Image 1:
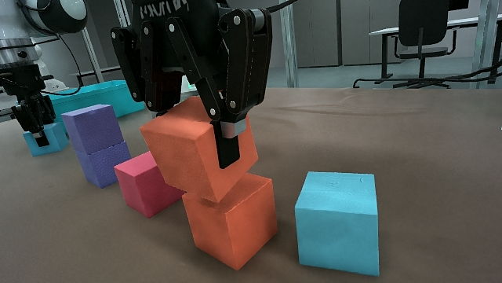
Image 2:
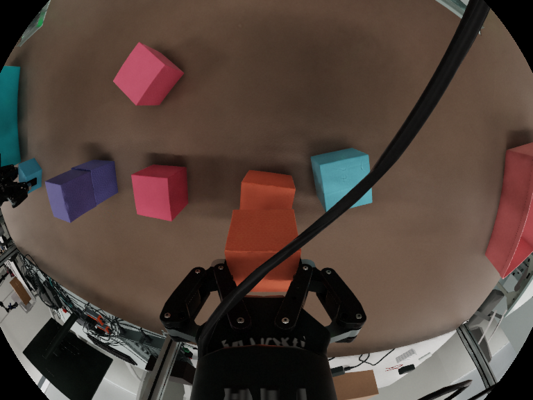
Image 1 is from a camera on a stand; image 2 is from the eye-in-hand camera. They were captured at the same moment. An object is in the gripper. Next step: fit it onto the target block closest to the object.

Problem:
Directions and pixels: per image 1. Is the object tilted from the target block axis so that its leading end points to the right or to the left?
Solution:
right

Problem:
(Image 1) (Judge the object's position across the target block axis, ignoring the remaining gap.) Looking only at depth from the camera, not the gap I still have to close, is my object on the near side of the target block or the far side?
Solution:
It's on the near side.

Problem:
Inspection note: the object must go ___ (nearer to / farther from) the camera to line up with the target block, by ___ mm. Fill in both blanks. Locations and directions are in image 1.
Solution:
Farther from, 8.6 mm

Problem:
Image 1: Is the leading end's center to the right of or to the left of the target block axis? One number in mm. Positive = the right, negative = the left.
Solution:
-10.1

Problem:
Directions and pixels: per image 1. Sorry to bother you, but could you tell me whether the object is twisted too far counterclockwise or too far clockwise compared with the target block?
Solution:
Counterclockwise

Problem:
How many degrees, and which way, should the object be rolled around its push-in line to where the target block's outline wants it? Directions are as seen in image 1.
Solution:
6° clockwise.

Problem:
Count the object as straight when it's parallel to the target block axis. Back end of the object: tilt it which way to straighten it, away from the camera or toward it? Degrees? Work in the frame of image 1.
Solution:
Away from the camera, 10°

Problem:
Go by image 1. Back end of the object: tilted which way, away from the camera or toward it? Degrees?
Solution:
Toward the camera, 10°
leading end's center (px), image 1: x=212, y=172
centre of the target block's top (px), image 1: x=227, y=186
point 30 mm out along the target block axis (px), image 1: x=221, y=158
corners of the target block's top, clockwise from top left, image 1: x=181, y=195, x=228, y=166, x=272, y=178, x=224, y=214
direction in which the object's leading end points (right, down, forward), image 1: [0.19, 0.84, 0.51]
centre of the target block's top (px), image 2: x=265, y=211
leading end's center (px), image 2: x=263, y=231
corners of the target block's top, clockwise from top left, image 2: x=241, y=181, x=295, y=188, x=286, y=237, x=238, y=231
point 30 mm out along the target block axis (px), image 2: x=263, y=224
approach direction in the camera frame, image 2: [0.05, -0.39, 0.92]
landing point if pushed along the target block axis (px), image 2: x=264, y=221
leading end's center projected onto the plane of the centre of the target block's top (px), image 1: x=217, y=193
